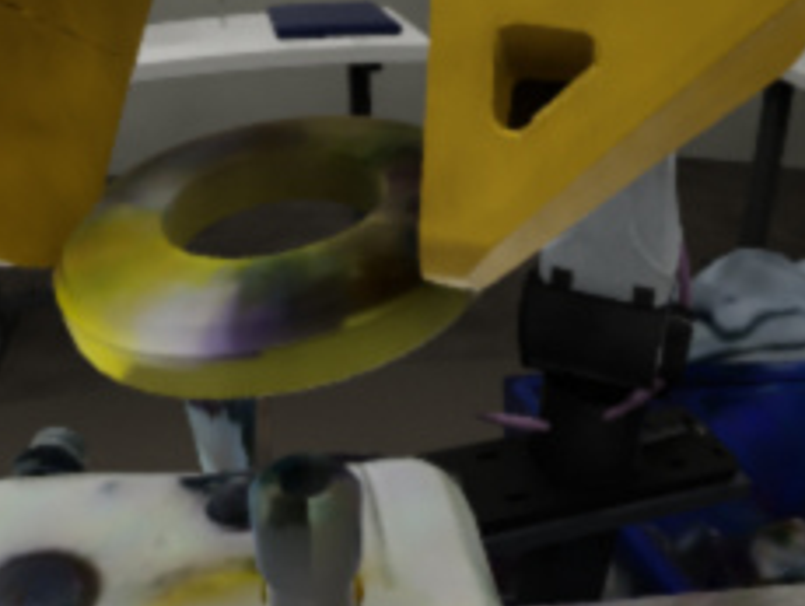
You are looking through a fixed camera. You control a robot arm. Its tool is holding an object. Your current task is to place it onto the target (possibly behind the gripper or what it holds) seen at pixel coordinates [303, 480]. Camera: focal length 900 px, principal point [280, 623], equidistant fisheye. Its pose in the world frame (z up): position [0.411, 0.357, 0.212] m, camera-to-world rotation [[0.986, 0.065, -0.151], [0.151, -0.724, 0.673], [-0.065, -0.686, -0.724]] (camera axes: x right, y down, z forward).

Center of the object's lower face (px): [284, 256]
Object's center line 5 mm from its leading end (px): [276, 204]
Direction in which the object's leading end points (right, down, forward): [0.14, 0.55, 0.83]
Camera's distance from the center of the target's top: 8.7 cm
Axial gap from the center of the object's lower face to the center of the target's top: 23.5 mm
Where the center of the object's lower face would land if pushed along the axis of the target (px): [300, 481]
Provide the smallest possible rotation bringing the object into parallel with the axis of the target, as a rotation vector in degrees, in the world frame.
[-10, 3, 0]
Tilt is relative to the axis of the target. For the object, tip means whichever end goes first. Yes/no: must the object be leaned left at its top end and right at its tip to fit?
no
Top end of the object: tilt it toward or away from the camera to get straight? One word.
away
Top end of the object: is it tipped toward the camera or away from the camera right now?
toward
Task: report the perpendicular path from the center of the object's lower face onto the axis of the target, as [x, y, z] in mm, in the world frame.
[0.3, 0.1, 0.0]
